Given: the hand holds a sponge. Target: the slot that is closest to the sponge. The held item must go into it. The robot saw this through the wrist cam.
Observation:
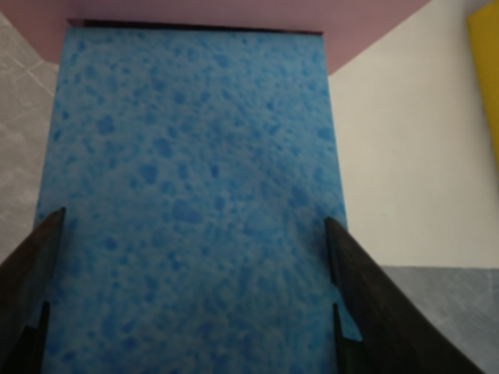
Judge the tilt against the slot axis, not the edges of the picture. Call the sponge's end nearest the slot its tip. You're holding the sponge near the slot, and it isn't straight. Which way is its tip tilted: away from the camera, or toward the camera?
away
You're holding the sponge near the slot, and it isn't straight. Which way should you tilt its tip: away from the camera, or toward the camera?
toward
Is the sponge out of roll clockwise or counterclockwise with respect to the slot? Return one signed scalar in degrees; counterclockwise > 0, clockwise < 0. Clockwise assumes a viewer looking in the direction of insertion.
+4
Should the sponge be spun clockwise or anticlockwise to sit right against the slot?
clockwise
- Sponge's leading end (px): [192, 39]
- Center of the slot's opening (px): [194, 35]
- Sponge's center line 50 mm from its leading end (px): [187, 212]
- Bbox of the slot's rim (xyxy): [67, 17, 326, 51]
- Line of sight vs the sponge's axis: 63°
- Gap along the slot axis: 1.3 mm
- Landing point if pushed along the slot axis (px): [192, 35]
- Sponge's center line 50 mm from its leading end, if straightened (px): [186, 212]
